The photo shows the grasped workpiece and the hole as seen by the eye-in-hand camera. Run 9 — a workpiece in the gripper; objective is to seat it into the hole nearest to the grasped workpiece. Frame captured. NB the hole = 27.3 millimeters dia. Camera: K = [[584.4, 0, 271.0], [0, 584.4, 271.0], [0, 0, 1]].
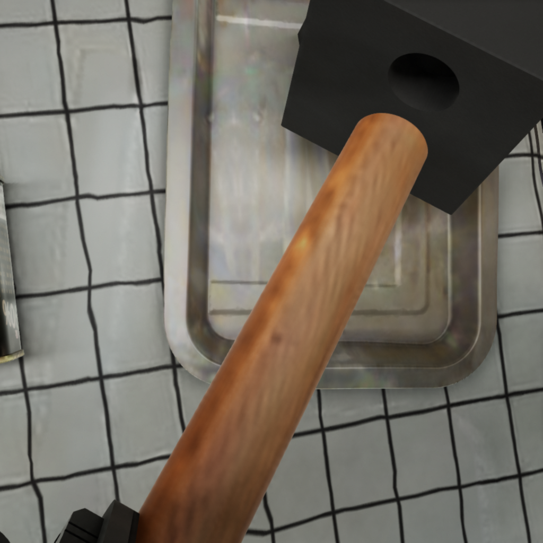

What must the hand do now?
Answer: Swing the workpiece's back end 4 degrees farther from the camera, pivoting on its leading end. Shift the workpiece 5.9 mm farther from the camera. Then guide it straight in.
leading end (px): (391, 141)
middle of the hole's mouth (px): (422, 83)
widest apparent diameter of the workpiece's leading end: 77 px
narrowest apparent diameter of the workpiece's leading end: 53 px
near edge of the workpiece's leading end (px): (404, 116)
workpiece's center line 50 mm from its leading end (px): (331, 256)
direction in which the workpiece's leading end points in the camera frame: [0.45, -0.79, 0.42]
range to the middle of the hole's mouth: 23.3 cm
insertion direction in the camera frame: [0.47, -0.81, 0.36]
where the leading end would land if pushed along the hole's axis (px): (428, 72)
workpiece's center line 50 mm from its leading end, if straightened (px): (327, 260)
